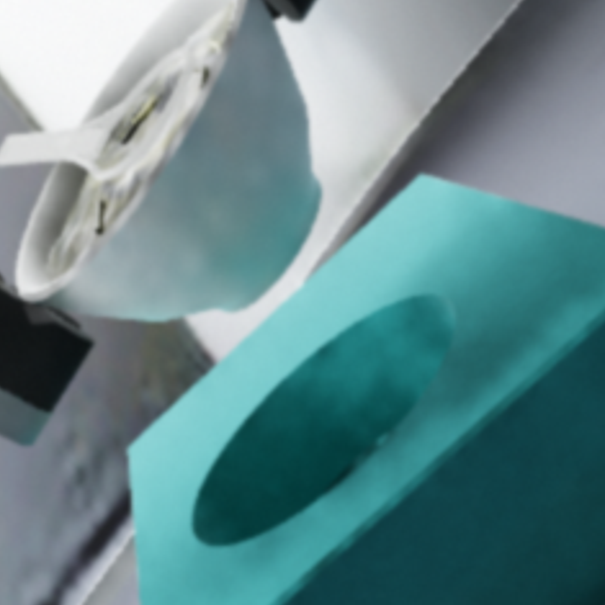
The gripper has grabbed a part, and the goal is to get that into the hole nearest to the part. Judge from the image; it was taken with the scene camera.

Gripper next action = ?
Swing the part's rear end 11.2 degrees right and 10.4 degrees farther from the camera, pivoting on its lower end. Move the part 9.6 mm left and 7.1 mm closer to the camera. Then push it straight in.
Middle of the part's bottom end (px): (267, 244)
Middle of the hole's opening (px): (316, 416)
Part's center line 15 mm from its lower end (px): (168, 168)
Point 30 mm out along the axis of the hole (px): (143, 230)
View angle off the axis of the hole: 70.9 degrees
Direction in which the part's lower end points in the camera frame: [0.73, 0.42, 0.53]
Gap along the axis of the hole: 18.0 mm
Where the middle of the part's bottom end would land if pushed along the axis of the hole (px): (360, 350)
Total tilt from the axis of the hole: 15.3 degrees
